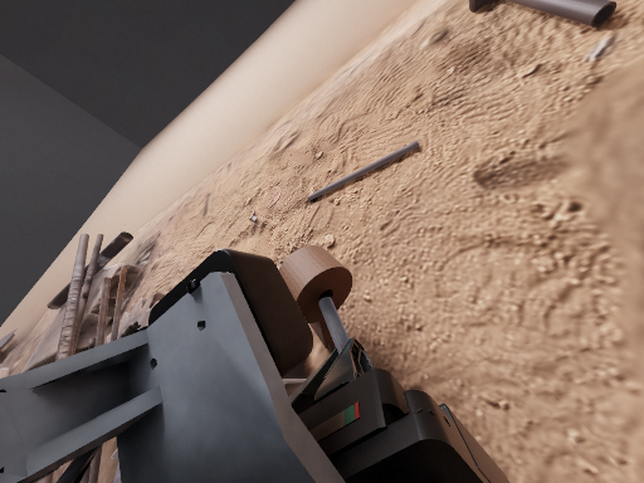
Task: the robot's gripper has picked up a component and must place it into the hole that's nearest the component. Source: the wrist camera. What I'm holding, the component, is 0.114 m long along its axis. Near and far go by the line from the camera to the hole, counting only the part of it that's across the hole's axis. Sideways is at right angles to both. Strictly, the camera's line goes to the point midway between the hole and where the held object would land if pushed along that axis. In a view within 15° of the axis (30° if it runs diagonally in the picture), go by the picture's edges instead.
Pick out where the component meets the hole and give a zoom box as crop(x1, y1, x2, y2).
crop(270, 260, 400, 390)
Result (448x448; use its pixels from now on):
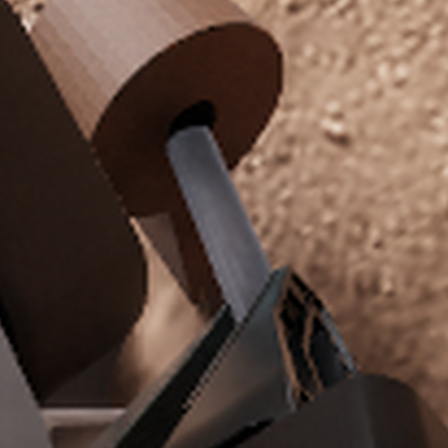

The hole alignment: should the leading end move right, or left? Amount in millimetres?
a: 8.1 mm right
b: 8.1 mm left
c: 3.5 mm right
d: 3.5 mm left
c

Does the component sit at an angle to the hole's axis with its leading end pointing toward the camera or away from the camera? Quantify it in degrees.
toward, 3 degrees

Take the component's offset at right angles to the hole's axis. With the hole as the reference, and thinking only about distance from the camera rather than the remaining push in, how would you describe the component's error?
Closer to the camera than the target

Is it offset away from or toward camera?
Toward

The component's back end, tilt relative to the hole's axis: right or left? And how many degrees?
left, 15 degrees

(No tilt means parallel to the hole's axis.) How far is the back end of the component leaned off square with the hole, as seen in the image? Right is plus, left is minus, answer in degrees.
-15°
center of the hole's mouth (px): [192, 125]
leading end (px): [188, 141]
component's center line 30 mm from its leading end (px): [235, 252]
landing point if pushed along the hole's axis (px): [175, 125]
